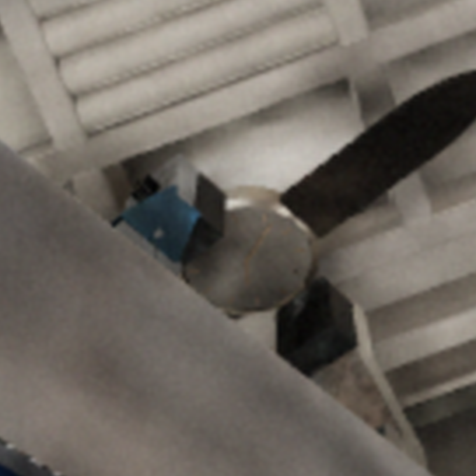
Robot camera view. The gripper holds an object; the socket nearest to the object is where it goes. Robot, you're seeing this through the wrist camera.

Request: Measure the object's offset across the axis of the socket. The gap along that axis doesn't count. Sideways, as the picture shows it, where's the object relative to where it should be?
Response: Too far left
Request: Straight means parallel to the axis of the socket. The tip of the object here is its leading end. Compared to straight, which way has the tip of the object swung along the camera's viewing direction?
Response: Toward the camera
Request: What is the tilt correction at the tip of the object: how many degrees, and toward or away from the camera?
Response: 15° away from the camera
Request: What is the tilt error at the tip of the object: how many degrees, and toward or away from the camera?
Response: 15° toward the camera
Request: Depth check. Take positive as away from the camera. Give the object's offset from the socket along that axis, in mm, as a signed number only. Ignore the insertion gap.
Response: +6
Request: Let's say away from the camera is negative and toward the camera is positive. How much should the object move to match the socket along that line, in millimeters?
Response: +6 mm
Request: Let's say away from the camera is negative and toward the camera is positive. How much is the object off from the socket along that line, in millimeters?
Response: -6 mm
